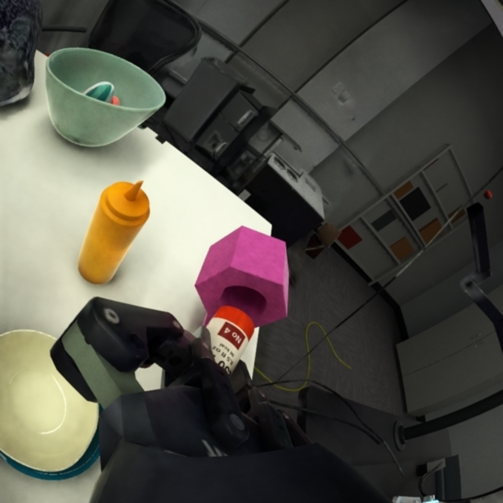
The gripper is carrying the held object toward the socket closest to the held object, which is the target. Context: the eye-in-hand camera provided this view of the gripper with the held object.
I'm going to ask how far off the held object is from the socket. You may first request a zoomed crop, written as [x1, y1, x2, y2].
[160, 260, 300, 400]
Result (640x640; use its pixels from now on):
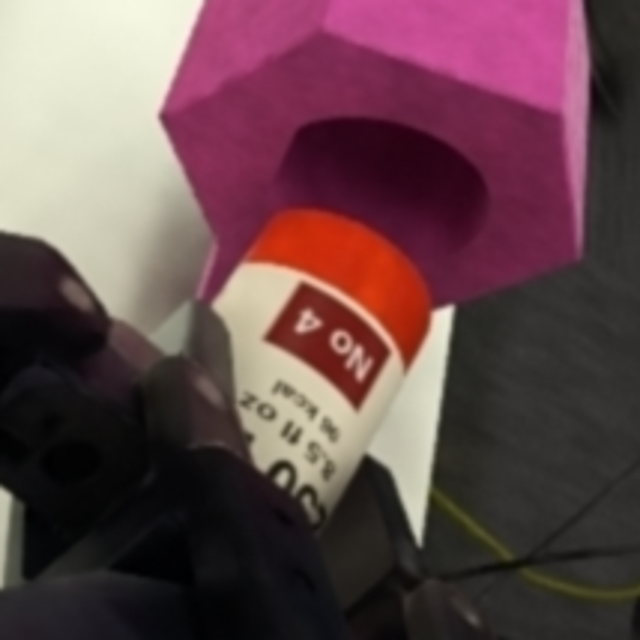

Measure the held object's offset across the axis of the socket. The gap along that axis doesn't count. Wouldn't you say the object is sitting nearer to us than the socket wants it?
No

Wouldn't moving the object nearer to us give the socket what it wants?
Yes

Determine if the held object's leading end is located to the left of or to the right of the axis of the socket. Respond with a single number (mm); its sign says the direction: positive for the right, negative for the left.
-1.9

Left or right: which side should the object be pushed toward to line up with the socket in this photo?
right

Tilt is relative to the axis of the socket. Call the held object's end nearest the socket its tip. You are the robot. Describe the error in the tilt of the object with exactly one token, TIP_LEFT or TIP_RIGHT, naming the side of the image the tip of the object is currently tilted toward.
TIP_RIGHT

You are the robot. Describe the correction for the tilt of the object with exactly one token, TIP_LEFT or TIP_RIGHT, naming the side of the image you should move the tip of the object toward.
TIP_LEFT

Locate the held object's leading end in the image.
(346, 273)

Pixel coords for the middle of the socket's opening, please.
(374, 195)

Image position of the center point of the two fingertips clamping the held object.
(246, 427)

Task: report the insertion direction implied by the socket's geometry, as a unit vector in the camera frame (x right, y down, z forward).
[0.13, -0.63, 0.76]

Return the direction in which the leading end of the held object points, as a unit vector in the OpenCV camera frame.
[0.38, -0.53, 0.76]

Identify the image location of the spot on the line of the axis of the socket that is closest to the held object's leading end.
(364, 241)

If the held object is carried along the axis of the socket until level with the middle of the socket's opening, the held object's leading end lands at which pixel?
(355, 228)
